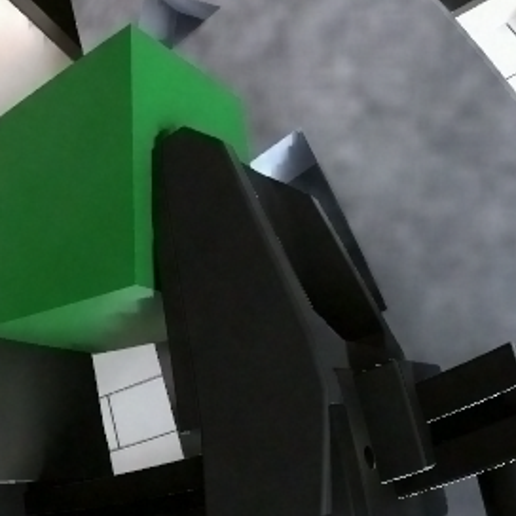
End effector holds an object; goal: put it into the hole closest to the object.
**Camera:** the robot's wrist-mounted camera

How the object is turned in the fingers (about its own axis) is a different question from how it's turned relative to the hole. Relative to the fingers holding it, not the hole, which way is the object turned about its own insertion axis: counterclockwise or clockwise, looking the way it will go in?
Clockwise
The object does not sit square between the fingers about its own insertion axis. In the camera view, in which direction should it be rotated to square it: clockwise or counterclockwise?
Counterclockwise
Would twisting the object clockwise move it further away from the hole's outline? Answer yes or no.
Yes
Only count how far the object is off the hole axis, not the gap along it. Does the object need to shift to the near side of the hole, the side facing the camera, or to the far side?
near
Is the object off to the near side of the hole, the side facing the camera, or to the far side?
far
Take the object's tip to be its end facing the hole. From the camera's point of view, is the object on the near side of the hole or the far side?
The far side.
